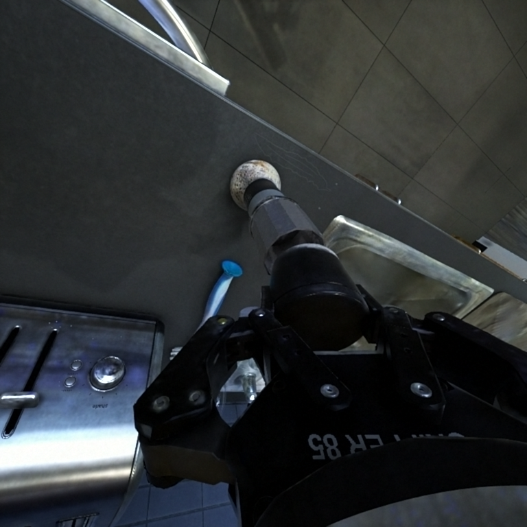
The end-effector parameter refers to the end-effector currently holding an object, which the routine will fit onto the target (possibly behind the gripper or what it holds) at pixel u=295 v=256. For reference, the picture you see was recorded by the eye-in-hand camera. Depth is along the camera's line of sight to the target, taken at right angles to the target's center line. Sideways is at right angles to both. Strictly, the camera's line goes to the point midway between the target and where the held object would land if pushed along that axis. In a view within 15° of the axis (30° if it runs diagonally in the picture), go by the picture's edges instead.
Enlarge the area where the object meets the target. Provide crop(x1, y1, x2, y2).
crop(200, 180, 390, 370)
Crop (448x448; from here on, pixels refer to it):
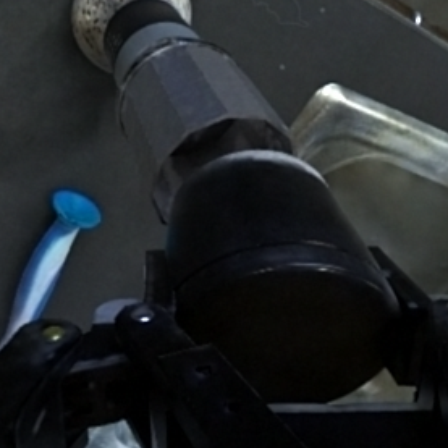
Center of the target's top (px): (225, 180)

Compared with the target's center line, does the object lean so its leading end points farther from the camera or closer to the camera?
Farther

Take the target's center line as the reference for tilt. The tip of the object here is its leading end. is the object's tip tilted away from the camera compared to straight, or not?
yes

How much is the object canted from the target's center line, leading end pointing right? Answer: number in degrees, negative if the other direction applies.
11

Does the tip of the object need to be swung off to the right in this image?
No.
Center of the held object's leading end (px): (248, 214)
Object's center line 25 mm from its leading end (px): (261, 273)
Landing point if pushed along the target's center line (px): (239, 197)

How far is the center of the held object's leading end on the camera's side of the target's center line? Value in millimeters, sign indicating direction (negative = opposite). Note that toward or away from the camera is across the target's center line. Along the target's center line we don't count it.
-9.4

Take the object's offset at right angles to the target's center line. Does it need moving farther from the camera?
No.
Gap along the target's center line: 8.6 mm
